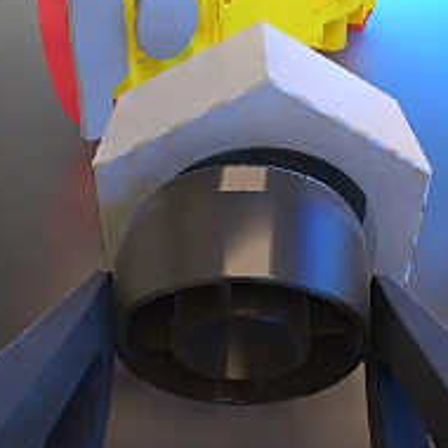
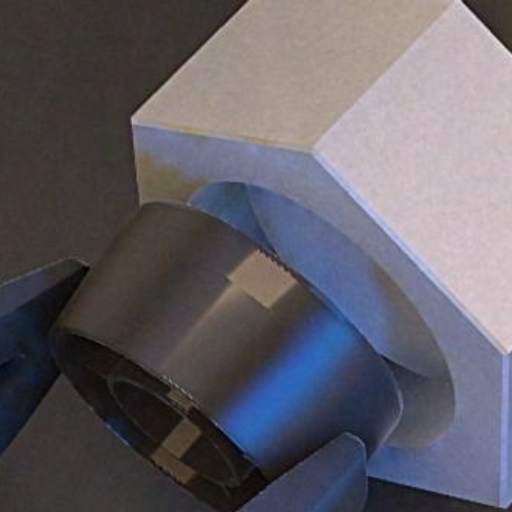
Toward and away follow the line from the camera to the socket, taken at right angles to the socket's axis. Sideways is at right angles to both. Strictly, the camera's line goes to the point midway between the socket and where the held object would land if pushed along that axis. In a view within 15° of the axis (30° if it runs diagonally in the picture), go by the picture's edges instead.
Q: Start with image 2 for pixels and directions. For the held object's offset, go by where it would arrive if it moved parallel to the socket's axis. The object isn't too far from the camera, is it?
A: No, it isn't.
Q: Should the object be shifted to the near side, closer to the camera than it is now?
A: No
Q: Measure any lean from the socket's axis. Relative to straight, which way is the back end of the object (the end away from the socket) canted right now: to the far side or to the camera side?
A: Far side
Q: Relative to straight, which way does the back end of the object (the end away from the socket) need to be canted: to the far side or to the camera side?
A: Camera side
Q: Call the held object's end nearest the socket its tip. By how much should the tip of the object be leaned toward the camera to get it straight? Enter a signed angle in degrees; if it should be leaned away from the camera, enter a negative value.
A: -10°
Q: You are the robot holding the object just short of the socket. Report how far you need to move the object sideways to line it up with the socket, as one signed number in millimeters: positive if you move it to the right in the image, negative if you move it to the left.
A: +5 mm
